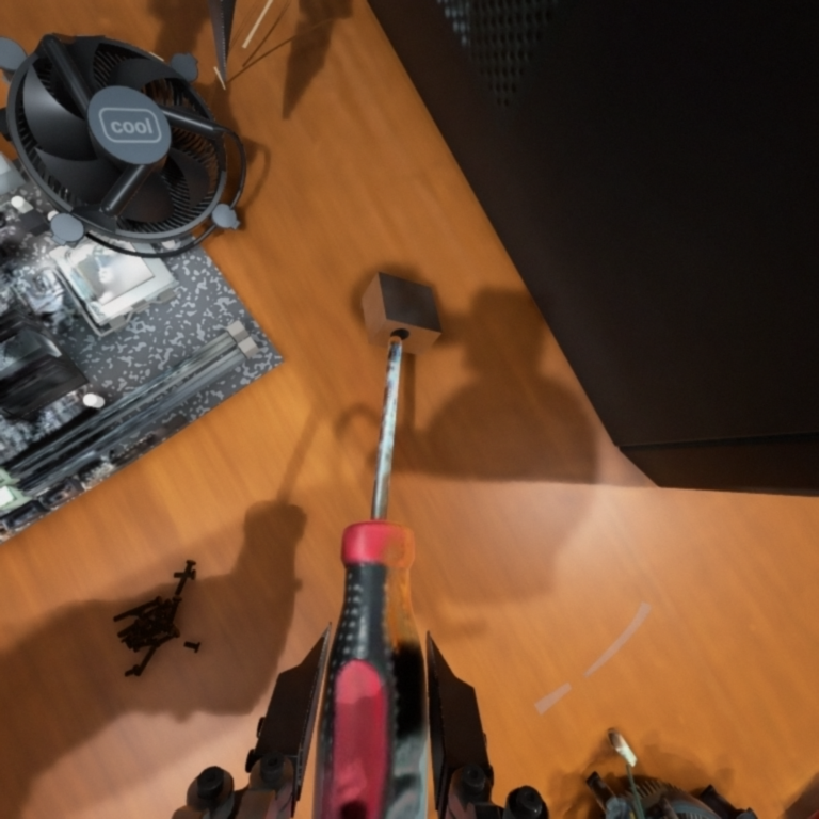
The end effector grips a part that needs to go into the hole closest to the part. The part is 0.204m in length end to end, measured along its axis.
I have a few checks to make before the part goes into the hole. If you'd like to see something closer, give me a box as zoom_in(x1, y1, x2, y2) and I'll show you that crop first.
zoom_in(350, 290, 460, 400)
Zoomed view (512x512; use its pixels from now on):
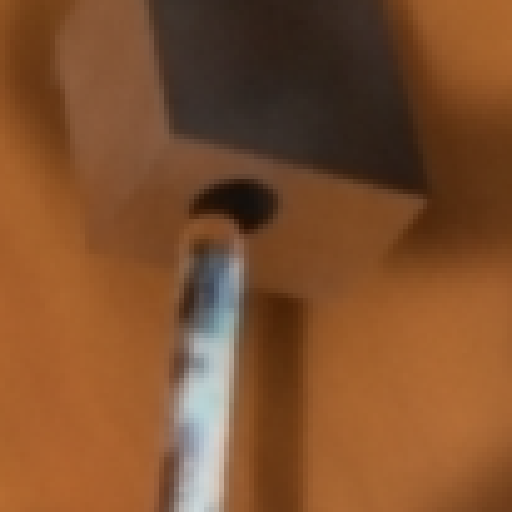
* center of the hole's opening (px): (234, 207)
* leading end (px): (213, 227)
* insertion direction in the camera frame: [-0.16, -0.85, 0.49]
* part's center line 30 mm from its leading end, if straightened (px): (255, 457)
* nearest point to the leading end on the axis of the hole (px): (247, 275)
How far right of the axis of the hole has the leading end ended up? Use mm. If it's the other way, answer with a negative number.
-2.8
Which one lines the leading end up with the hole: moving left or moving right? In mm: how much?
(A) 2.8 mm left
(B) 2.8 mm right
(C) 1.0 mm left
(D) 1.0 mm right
B
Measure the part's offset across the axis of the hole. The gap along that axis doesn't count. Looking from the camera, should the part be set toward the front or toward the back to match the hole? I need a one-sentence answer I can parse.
It should be set toward the back.
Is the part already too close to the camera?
Yes
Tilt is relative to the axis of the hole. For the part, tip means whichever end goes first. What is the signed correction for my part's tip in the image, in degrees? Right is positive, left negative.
-10°
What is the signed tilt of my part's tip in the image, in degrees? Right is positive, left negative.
10°
